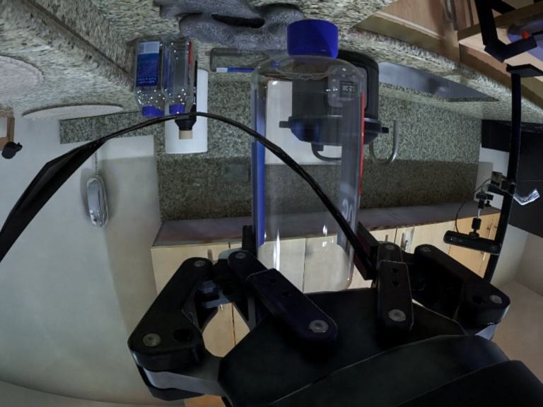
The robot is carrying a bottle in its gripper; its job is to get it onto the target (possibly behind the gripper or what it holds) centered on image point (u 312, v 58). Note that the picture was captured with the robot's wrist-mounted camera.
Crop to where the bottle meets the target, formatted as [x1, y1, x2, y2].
[220, 0, 440, 220]
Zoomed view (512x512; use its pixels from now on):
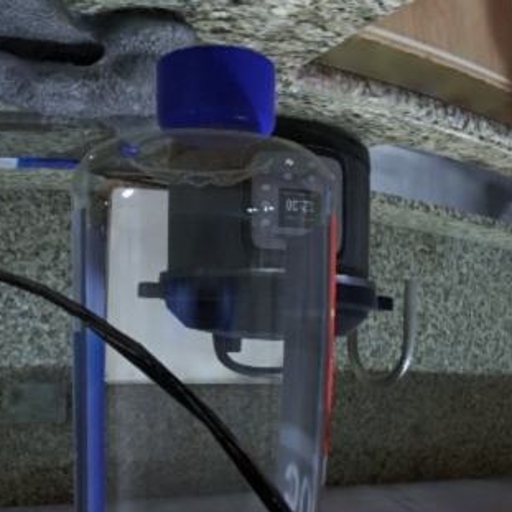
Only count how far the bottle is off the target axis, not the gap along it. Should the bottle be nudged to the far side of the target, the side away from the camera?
Yes
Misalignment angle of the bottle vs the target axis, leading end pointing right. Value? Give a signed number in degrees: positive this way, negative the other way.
-1
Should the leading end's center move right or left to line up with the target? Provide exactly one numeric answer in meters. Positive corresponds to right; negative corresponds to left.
0.0040
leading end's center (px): (200, 153)
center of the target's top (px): (216, 136)
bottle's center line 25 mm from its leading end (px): (200, 249)
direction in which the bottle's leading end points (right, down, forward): [0.00, -0.97, -0.25]
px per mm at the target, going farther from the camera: 1.0
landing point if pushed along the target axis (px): (200, 129)
